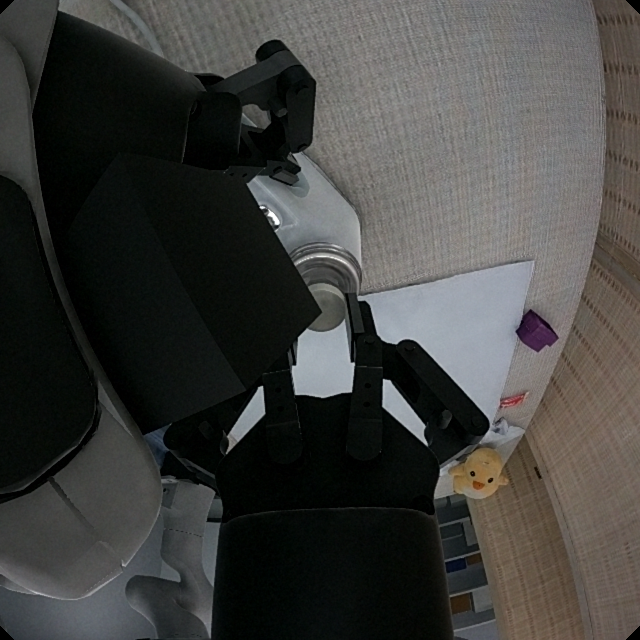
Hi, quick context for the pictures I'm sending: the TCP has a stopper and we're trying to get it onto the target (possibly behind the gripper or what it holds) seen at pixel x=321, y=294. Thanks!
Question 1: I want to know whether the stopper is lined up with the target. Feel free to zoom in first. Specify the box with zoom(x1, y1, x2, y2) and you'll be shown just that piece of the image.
zoom(280, 240, 380, 340)
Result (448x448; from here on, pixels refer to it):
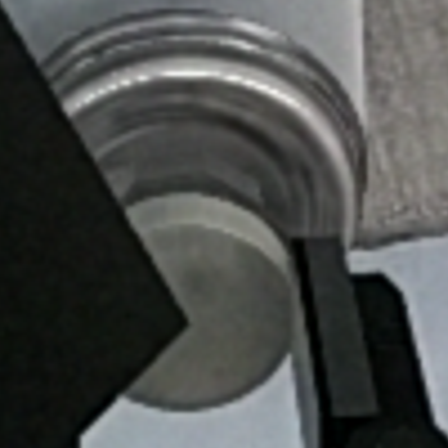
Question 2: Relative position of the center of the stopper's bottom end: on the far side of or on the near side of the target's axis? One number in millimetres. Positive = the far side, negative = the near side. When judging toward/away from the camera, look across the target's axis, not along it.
3.9
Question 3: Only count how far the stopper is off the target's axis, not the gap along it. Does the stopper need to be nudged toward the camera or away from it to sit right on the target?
Toward it
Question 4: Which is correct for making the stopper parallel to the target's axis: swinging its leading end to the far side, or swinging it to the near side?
near side
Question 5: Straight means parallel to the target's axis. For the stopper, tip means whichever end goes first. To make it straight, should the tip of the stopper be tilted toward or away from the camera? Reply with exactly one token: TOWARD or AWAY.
TOWARD
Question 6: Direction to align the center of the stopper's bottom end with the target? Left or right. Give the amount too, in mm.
right, 0.3 mm
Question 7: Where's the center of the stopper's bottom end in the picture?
(184, 290)
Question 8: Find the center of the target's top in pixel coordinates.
(183, 244)
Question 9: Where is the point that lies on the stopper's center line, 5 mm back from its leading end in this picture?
(184, 310)
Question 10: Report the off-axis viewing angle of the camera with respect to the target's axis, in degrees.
36°
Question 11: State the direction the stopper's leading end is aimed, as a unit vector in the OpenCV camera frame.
[-0.01, -0.57, 0.82]
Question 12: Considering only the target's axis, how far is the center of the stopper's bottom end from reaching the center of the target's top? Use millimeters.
5.5 mm
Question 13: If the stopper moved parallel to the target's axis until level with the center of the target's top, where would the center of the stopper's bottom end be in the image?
(182, 267)
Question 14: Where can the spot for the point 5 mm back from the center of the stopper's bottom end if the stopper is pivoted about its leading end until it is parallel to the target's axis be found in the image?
(185, 313)
